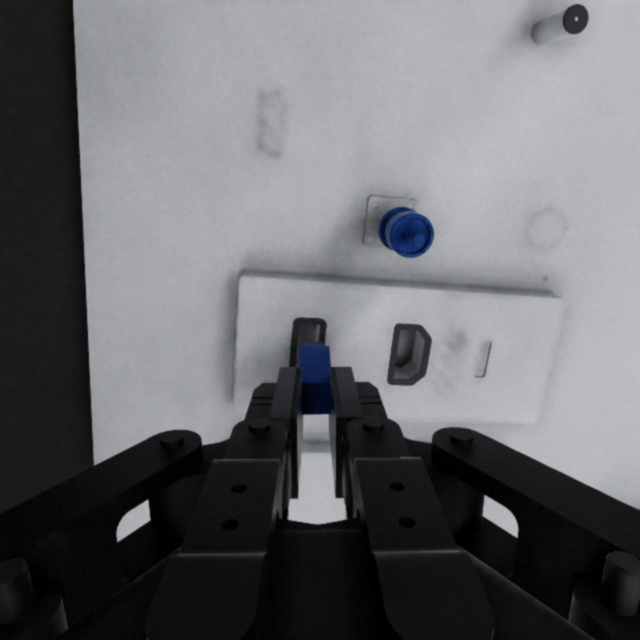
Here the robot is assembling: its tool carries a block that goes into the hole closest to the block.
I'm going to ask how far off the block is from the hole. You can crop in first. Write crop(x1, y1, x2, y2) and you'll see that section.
crop(250, 280, 390, 420)
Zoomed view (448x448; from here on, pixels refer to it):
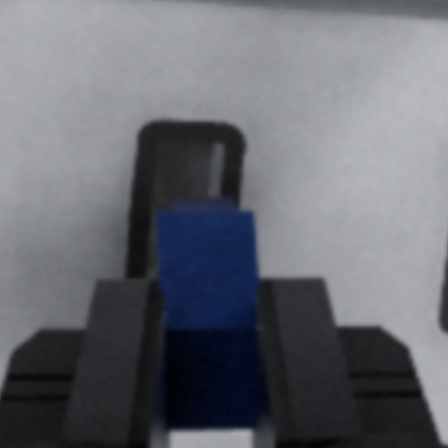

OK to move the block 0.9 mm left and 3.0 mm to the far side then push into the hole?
Not yet. That move goes the wrong way. Swing the block's rear end 3 degrees right and 4 degrees to the far side, pivoting on its leading end. Twist it 6 degrees clockwise, as seen from its rear end. Shift the block 0.9 mm left and 3.0 mm to the near side. Then guide it straight in.

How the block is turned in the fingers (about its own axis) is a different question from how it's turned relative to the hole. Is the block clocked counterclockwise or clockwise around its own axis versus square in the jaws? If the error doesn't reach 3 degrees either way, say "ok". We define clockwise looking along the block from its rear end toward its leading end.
ok
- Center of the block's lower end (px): (204, 278)
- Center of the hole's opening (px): (183, 226)
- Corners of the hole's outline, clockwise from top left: (156, 139), (226, 142), (210, 310), (142, 307)
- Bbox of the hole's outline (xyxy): [142, 139, 226, 310]
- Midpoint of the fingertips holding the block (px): (211, 403)
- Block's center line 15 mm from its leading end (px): (207, 330)
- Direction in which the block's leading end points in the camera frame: [-0.04, -0.25, 0.97]
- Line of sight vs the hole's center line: 21 degrees
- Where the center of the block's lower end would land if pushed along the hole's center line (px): (197, 249)
